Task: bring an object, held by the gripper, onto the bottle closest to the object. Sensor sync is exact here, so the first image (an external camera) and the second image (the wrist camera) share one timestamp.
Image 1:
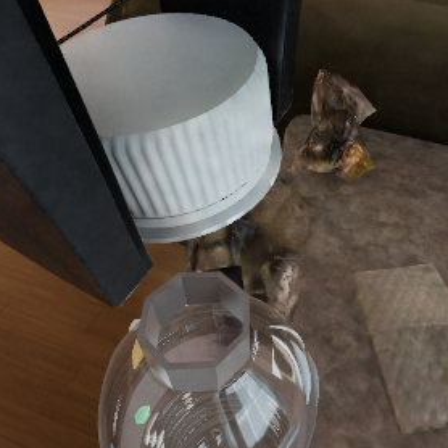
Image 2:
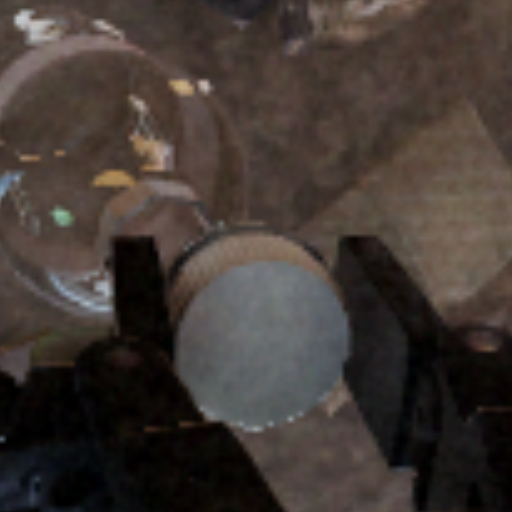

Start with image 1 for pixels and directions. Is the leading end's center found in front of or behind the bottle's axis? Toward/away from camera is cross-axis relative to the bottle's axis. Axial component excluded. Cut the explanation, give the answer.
Behind
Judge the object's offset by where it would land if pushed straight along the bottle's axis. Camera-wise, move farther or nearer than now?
Nearer
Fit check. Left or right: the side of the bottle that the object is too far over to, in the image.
Right
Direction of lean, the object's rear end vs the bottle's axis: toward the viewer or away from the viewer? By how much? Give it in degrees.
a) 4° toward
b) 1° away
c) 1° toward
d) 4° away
a
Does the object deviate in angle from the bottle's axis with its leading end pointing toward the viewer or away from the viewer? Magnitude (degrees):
4° away
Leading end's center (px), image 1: (180, 160)
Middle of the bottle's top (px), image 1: (195, 315)
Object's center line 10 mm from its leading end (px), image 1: (160, 103)
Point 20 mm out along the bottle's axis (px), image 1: (184, 257)
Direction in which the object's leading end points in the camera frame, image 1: [0.05, 0.62, 0.78]
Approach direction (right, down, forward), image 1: [-0.06, 0.70, 0.71]
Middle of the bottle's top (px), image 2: (165, 252)
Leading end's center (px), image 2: (246, 312)
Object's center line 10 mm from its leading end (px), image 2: (257, 333)
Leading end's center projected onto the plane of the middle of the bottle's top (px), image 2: (188, 242)
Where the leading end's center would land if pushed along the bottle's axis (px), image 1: (202, 296)
